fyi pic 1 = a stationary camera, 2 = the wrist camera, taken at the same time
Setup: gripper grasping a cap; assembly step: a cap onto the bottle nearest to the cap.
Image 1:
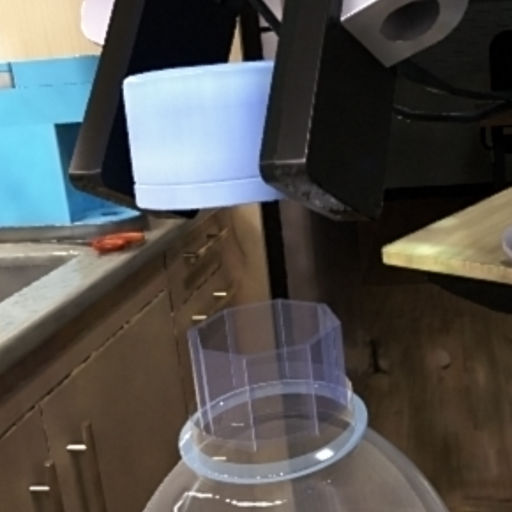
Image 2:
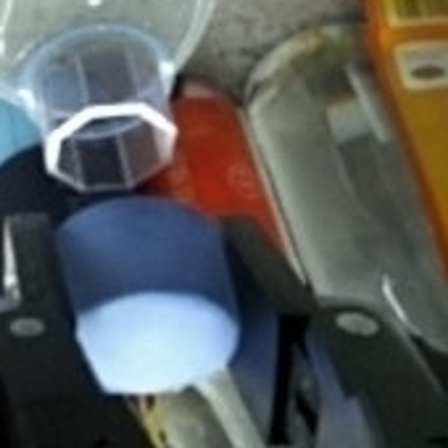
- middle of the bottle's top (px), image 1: (263, 326)
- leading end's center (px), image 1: (241, 193)
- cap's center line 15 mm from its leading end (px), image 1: (228, 93)
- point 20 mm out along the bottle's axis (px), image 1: (249, 205)
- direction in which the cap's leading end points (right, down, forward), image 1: [0.10, 0.99, 0.13]
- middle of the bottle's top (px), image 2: (110, 150)
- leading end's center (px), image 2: (131, 254)
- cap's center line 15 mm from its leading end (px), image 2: (144, 328)
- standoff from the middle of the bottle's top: 22 mm
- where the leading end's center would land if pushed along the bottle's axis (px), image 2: (110, 156)
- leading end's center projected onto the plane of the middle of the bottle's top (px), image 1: (257, 330)
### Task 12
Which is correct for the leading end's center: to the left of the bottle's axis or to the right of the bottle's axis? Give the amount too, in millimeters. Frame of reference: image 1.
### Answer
left, 1 mm
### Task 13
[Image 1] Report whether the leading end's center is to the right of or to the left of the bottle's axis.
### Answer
left
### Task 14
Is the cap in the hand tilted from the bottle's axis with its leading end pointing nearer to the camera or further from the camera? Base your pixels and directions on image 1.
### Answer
nearer
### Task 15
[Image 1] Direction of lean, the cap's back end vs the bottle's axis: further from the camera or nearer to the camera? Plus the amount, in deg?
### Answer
further, 4.9°
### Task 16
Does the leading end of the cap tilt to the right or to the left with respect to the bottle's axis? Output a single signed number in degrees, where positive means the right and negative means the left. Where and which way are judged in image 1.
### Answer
+0.3
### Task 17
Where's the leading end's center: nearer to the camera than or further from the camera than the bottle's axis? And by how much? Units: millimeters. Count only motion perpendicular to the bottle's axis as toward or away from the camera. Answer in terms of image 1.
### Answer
nearer, 1 mm
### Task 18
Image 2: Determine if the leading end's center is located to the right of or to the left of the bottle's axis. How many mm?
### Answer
0 mm
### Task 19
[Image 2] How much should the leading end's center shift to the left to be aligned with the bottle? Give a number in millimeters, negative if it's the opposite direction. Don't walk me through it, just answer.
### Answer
0
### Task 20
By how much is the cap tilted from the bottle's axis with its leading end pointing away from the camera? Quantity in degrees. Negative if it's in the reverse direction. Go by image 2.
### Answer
+4.4
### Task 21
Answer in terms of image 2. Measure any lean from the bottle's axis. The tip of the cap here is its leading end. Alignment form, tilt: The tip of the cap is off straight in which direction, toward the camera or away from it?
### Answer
The tip is off straight by 4.4° away from the camera.
